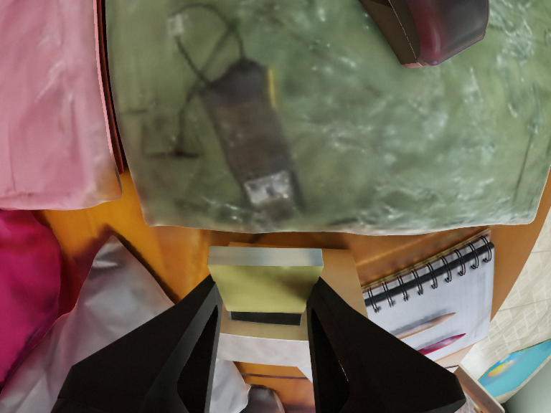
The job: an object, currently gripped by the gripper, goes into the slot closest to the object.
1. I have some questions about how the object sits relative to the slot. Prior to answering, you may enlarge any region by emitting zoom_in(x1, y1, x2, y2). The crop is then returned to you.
zoom_in(160, 160, 390, 390)
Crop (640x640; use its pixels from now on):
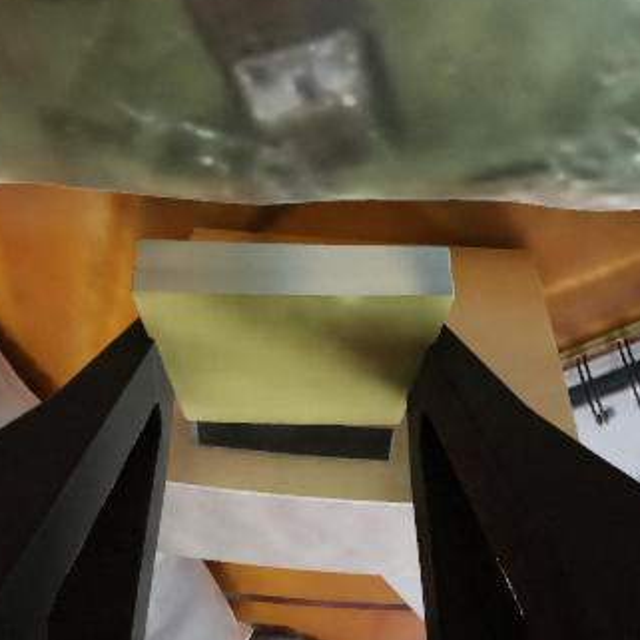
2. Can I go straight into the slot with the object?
No. Tilt the object's tail end 25° away from the viewer, pivoting on its leading end. Twist it 5° clockwise, as seen from its tail end. Move the object 2.8 mm away from the viewer. Then slide it straight in.
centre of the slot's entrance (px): (291, 438)
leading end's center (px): (293, 405)
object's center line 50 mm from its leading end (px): (294, 274)
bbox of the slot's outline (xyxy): [186, 411, 393, 463]
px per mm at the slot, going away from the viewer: 4.0
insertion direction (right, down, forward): [-0.04, 0.89, 0.45]
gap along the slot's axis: 12.6 mm
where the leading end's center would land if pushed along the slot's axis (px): (291, 449)
